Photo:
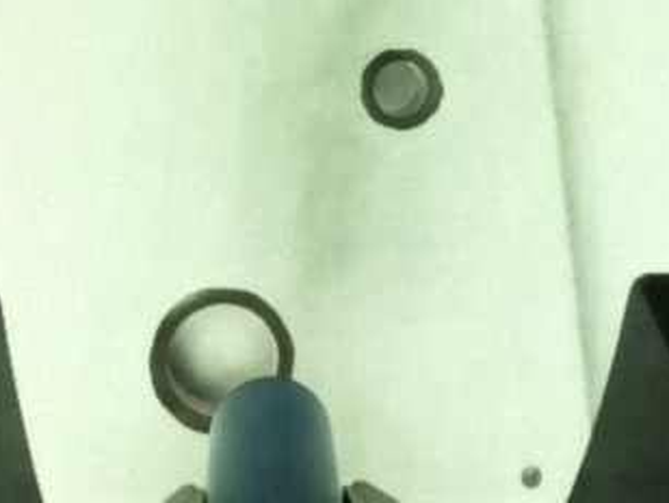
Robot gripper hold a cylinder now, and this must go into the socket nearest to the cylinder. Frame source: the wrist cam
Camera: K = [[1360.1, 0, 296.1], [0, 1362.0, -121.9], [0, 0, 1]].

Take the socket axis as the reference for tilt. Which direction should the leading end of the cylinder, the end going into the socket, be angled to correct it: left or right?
left
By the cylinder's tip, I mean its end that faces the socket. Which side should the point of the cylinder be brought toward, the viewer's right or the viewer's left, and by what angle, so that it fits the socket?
The viewer's left, 4°
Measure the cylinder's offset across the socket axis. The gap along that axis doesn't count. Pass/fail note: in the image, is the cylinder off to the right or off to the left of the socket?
Off to the right
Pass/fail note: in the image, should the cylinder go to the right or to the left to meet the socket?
To the left
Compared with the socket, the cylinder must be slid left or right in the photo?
Left
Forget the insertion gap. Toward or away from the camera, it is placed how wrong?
Too far away from the camera
